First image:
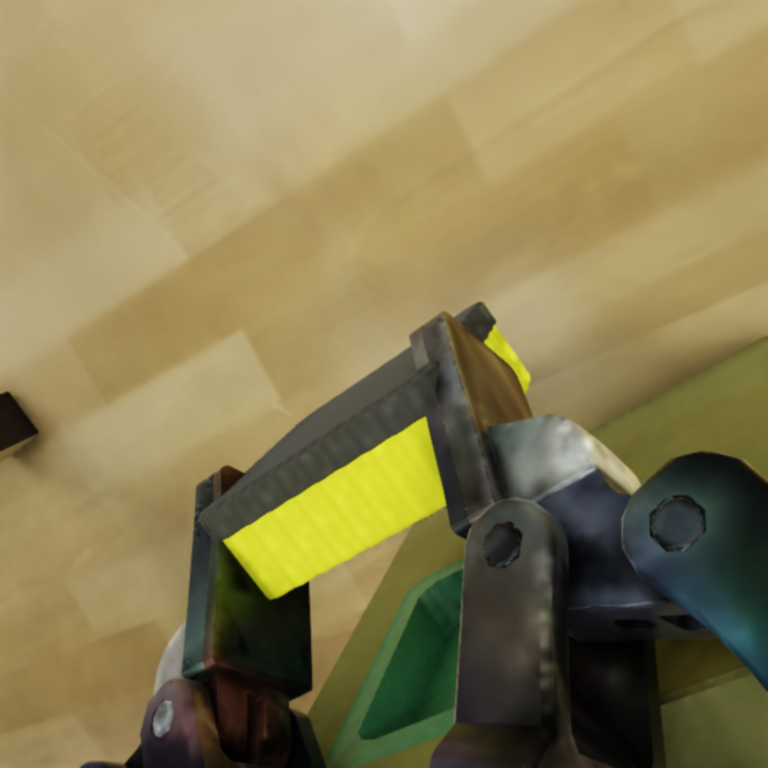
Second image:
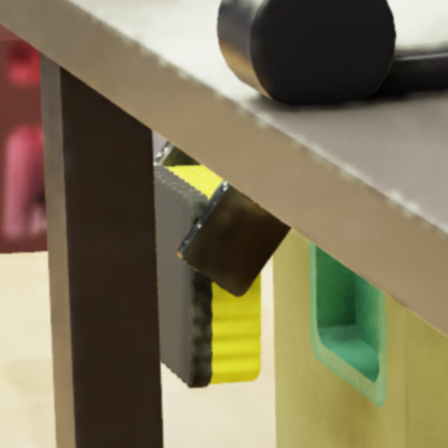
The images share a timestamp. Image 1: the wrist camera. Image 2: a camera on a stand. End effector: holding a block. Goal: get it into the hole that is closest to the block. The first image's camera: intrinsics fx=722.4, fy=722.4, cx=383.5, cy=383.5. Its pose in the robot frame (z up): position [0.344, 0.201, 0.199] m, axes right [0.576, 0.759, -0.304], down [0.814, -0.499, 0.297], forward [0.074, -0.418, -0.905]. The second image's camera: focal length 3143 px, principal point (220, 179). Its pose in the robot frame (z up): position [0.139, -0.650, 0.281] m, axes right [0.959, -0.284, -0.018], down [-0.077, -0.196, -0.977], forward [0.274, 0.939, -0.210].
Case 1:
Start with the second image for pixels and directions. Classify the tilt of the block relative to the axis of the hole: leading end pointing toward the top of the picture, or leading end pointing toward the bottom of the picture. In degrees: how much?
1.3° down
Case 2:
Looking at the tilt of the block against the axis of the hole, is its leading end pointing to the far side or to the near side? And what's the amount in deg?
0.4° to the far side
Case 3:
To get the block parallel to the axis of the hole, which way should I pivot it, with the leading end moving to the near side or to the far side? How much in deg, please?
0.4° to the near side
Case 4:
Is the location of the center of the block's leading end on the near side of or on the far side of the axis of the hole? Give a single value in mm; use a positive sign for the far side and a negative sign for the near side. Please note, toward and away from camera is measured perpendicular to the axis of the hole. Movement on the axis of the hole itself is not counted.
+1
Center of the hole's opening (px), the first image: (495, 609)
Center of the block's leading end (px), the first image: (408, 482)
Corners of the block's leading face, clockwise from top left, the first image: (351, 484), (535, 373), (502, 479), (255, 612)
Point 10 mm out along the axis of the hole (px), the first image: (466, 568)
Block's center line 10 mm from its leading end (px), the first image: (377, 440)
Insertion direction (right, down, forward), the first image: [0.58, 0.81, 0.07]
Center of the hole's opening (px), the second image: (346, 270)
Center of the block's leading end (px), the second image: (234, 270)
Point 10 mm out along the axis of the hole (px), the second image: (311, 273)
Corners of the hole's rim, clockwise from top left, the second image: (314, 158), (377, 194), (379, 387), (317, 340)
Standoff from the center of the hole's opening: 31 mm
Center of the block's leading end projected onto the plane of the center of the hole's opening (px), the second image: (344, 260)
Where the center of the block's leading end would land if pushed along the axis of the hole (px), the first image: (501, 612)
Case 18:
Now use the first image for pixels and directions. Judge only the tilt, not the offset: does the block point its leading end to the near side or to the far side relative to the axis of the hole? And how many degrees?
1.2° to the far side
